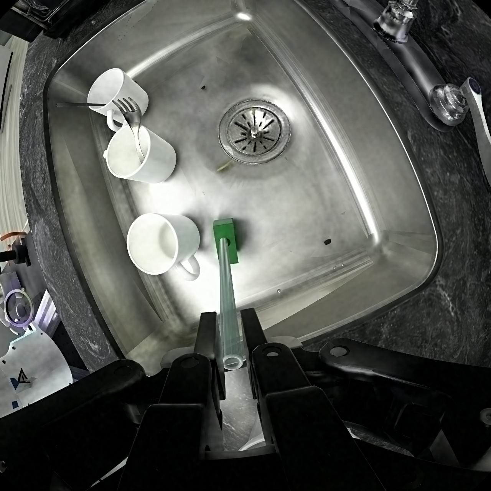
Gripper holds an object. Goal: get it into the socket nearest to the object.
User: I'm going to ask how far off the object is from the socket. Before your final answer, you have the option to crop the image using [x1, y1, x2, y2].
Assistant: [190, 180, 290, 280]
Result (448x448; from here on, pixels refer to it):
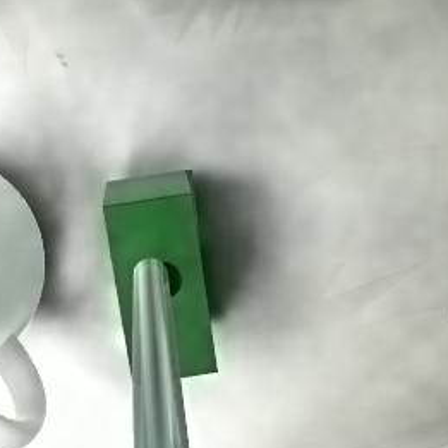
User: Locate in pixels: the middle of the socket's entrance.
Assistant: (162, 280)
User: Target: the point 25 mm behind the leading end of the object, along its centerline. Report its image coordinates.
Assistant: (151, 299)
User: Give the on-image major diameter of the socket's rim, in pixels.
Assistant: 39 px
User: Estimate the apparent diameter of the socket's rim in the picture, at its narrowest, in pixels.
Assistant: 38 px
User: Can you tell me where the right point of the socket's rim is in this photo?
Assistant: (181, 280)
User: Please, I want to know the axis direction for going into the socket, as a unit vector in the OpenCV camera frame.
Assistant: [-0.11, -0.27, 0.96]
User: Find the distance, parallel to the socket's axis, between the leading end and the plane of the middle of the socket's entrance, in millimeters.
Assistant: Hard to tell when looking along the axis: about 0 to 12 mm. A look from the side would settle it.
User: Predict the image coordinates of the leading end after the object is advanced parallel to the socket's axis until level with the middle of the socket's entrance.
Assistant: (150, 271)
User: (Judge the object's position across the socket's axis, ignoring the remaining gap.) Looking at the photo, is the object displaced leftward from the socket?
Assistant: Yes
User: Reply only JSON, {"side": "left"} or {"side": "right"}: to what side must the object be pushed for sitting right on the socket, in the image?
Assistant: {"side": "right"}
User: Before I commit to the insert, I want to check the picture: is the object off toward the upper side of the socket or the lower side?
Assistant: It's off toward the upper side in the picture.
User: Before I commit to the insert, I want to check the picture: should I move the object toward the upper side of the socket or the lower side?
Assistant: Move it toward the lower side in the picture.
